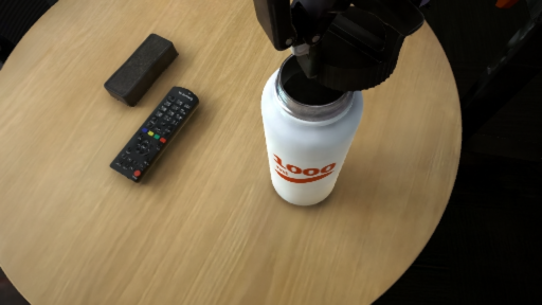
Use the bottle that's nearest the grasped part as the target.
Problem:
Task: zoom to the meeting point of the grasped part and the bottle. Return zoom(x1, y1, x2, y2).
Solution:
zoom(230, 0, 450, 220)
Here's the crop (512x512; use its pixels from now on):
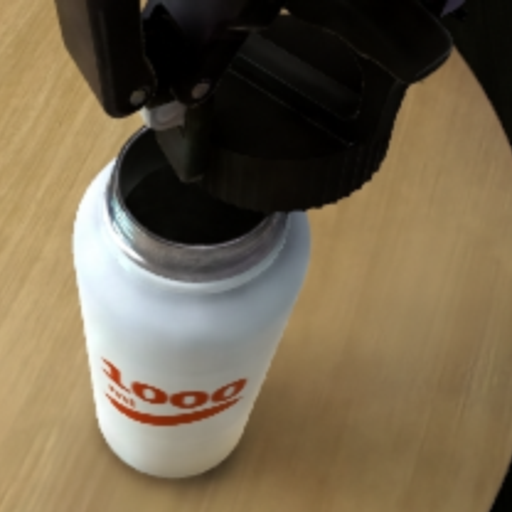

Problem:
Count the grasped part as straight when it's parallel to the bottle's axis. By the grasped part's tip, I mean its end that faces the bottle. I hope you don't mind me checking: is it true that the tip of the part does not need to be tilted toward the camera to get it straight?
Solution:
Yes

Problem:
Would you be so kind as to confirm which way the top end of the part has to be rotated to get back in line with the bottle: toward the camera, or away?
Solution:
Toward

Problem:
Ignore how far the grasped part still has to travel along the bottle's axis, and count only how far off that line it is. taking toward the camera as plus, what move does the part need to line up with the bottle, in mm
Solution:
+13.4 mm

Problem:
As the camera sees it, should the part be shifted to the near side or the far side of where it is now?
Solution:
the near side

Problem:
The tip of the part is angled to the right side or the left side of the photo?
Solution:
It is angled to the right side.

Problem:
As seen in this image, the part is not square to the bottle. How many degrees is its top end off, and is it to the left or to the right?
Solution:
6 degrees, to the left

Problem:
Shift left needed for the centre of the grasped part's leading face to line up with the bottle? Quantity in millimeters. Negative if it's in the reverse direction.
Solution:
23.7

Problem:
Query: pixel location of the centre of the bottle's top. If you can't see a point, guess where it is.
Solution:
(197, 177)

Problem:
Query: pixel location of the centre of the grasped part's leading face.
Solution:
(278, 135)

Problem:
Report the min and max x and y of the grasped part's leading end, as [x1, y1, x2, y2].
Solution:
[173, 66, 388, 214]

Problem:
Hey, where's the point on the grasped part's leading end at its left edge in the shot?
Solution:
(174, 128)

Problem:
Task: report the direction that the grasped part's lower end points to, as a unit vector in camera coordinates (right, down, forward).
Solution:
[0.12, 0.53, 0.84]

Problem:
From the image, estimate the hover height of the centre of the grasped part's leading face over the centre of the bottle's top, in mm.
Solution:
10.4

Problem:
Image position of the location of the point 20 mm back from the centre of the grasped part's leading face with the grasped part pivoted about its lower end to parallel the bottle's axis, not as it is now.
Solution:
(289, 91)

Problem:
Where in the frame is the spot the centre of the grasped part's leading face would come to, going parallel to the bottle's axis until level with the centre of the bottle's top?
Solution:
(273, 155)

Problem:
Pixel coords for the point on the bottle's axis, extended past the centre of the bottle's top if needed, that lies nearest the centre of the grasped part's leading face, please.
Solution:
(200, 157)
